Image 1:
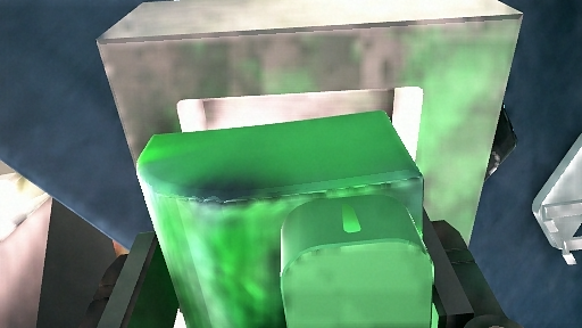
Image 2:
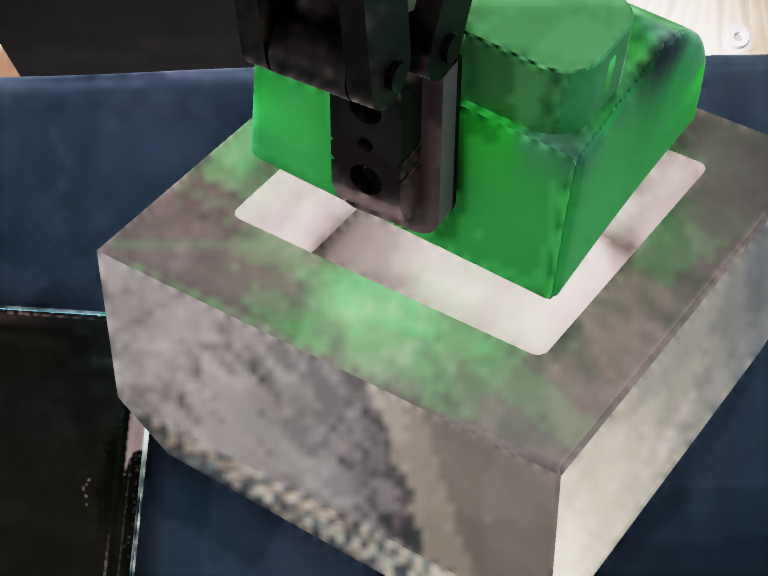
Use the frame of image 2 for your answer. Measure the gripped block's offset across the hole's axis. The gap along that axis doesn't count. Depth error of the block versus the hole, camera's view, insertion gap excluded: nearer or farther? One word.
farther

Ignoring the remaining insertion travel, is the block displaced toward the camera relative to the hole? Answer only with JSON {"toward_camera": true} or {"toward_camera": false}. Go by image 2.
{"toward_camera": false}

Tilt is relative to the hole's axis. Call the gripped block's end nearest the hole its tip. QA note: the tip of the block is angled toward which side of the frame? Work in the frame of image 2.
Left

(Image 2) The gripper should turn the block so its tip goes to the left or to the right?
So the tip goes to the right.

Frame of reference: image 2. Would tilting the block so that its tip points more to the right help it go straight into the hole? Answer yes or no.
yes

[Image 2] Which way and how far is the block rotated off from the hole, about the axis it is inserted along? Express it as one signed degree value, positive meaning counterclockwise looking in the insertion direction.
+3°

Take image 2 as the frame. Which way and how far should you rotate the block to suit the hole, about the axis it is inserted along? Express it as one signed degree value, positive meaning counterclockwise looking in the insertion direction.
-3°

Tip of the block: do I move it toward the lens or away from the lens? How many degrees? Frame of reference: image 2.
Toward the lens, 4°

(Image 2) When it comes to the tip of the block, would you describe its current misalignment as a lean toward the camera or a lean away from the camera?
Away
